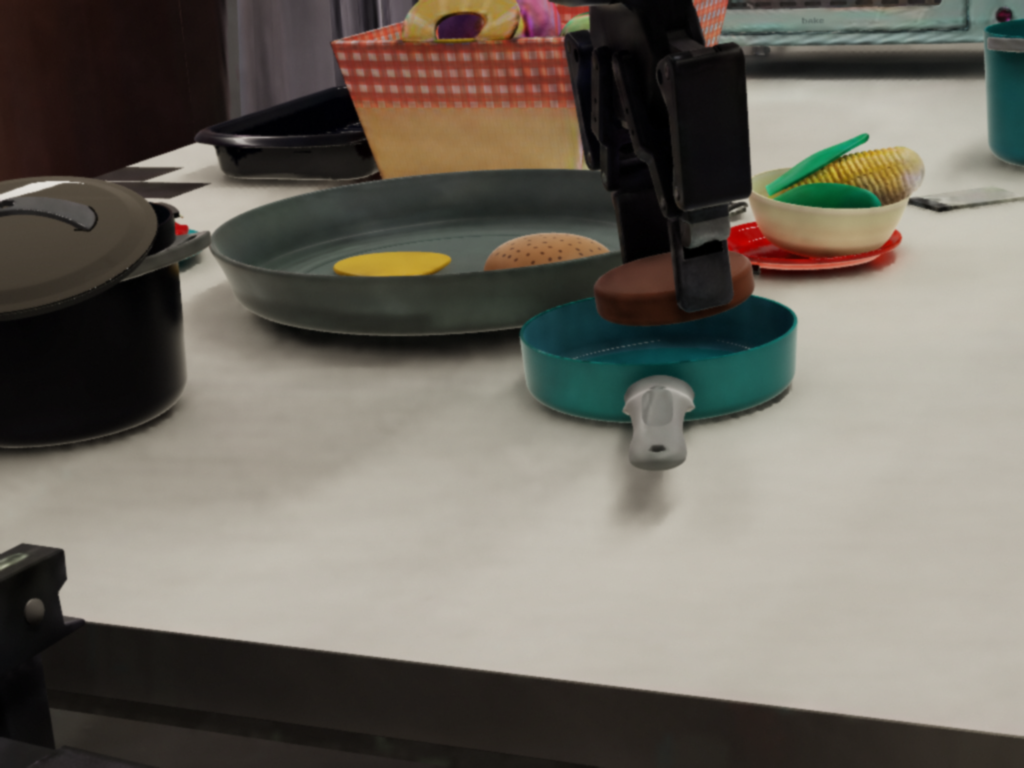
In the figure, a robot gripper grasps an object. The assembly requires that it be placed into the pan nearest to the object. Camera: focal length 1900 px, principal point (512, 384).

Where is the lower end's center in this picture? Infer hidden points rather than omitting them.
(676, 302)
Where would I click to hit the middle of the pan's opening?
(657, 324)
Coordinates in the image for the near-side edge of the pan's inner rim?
(658, 363)
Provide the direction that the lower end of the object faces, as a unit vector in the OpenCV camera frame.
[0.17, 0.94, 0.30]
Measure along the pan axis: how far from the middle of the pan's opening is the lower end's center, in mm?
8 mm
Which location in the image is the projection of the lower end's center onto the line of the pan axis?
(656, 304)
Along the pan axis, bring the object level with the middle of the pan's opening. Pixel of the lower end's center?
(676, 322)
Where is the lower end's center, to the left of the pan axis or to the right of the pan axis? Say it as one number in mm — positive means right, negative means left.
+8
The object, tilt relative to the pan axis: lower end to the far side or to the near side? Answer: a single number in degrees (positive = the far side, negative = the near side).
+1
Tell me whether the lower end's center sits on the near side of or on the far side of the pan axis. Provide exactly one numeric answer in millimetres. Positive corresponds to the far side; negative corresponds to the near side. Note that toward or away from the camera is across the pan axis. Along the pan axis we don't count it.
+2
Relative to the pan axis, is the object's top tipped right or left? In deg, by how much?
Left, 6 degrees
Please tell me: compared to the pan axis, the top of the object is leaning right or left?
Left
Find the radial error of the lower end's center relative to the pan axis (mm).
8 mm
